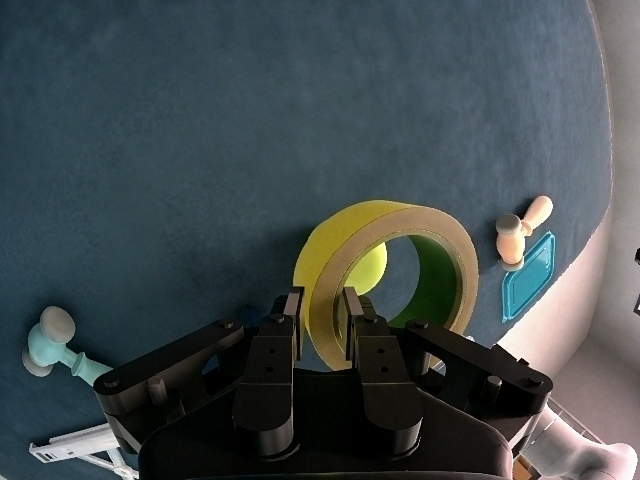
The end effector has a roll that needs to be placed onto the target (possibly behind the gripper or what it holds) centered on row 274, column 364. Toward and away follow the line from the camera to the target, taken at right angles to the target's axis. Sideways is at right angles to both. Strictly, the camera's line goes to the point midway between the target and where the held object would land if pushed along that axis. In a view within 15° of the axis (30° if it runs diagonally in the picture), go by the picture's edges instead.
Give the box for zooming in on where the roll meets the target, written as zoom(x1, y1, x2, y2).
zoom(240, 140, 490, 390)
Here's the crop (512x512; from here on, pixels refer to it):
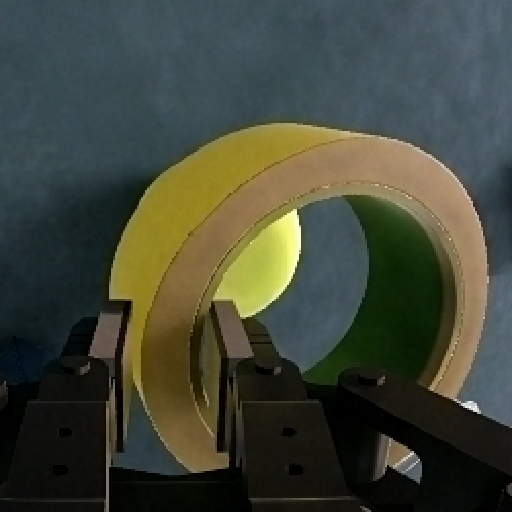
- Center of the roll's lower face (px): (268, 281)
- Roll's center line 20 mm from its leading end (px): (294, 301)
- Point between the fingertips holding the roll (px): (169, 347)
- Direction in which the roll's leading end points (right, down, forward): [-0.23, -0.18, 0.96]
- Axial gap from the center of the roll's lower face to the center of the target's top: 11.4 mm
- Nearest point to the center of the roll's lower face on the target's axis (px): (269, 290)
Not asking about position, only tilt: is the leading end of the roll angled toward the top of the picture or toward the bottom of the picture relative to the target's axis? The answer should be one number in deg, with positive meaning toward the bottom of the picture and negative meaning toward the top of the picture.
2
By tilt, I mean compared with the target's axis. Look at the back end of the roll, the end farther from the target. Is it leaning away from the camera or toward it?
Toward it
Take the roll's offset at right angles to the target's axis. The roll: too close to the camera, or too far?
Too close
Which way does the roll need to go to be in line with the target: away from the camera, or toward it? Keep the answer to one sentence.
It needs to go away from the camera.
